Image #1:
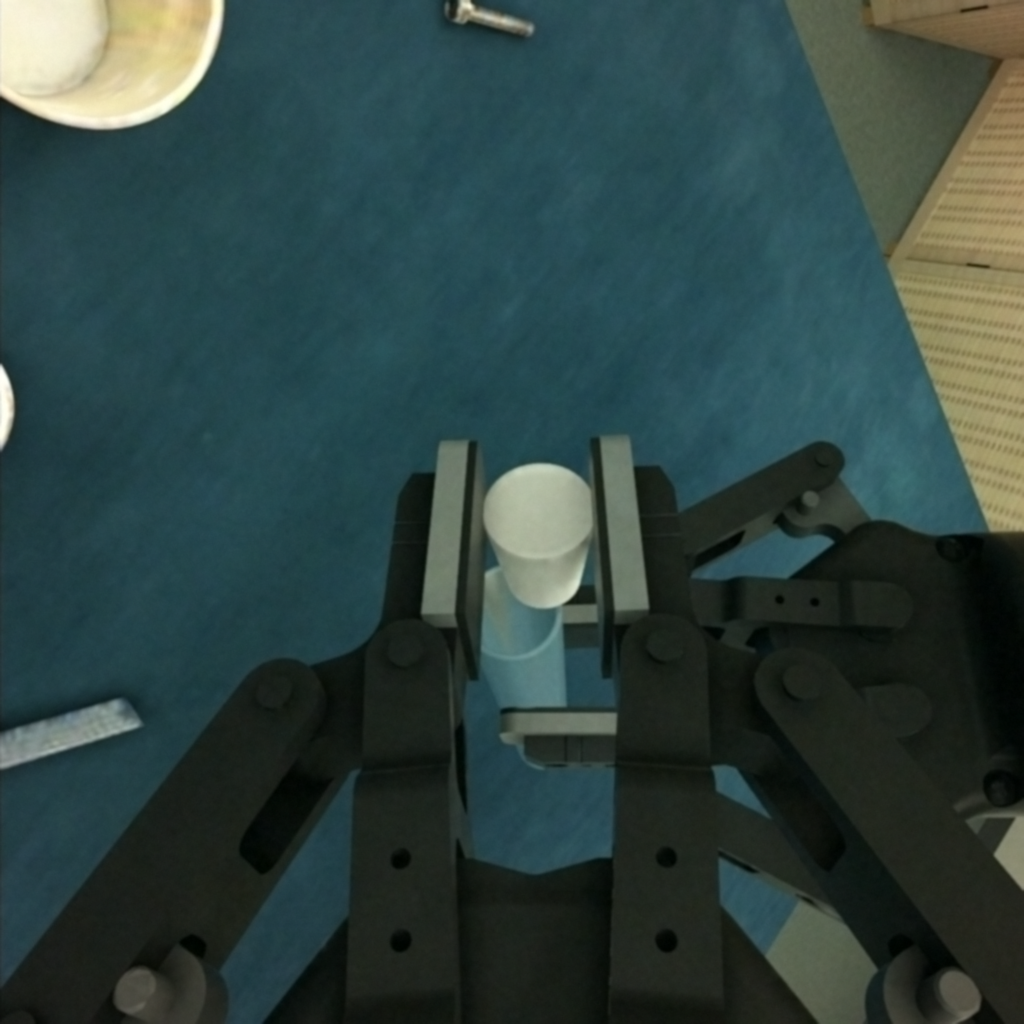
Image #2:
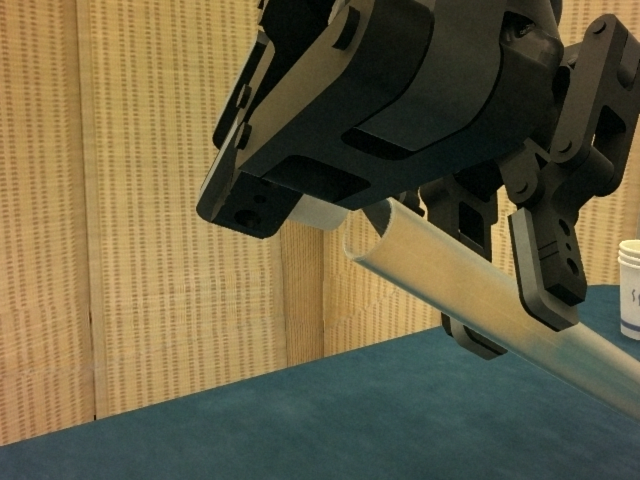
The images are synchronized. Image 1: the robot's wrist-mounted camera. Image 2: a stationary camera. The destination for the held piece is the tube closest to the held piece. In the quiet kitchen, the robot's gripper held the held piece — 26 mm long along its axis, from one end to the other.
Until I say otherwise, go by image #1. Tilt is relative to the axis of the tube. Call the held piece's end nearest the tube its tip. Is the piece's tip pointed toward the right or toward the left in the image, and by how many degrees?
Toward the left, 2°

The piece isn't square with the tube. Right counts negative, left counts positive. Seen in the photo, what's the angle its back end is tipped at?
-2°

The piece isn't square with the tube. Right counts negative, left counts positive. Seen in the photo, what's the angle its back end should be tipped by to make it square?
2°

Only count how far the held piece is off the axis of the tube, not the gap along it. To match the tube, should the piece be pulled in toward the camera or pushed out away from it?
Pulled in

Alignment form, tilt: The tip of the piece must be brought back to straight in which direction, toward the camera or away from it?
The tip must be brought back 9° away from the camera.

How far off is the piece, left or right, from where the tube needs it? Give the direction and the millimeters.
7.7 mm right

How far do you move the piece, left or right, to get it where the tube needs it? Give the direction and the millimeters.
7.7 mm left

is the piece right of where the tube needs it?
yes
